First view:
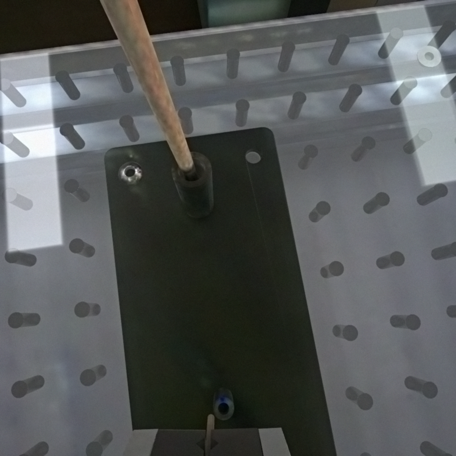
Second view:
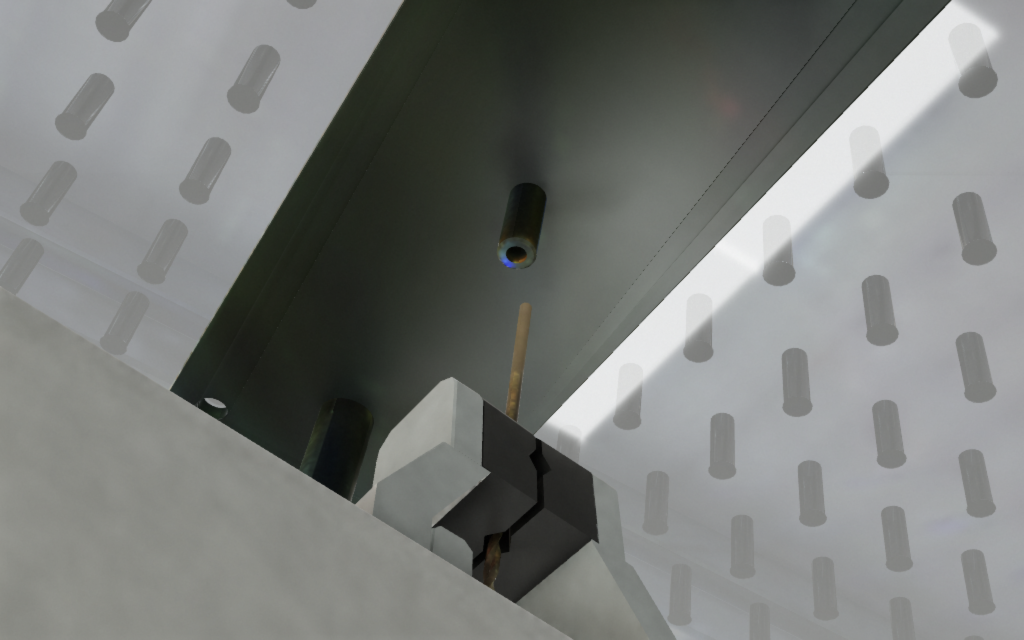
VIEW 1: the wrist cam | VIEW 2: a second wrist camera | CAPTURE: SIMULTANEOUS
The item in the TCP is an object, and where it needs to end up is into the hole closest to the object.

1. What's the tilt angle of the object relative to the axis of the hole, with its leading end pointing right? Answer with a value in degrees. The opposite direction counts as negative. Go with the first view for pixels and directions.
0
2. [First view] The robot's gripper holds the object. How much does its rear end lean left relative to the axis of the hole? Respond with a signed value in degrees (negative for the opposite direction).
0
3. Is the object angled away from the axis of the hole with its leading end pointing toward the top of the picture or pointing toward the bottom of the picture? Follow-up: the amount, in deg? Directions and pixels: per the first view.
Up, 4 deg
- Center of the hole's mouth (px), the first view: [223, 408]
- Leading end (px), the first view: [211, 417]
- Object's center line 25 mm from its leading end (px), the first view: [209, 453]
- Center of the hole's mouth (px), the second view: [516, 254]
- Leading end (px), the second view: [525, 306]
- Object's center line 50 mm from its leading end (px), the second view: [495, 535]
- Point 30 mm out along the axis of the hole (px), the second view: [491, 377]
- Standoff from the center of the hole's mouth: 10.3 mm
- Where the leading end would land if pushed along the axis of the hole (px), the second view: [533, 267]
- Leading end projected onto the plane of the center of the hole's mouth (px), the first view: [211, 408]
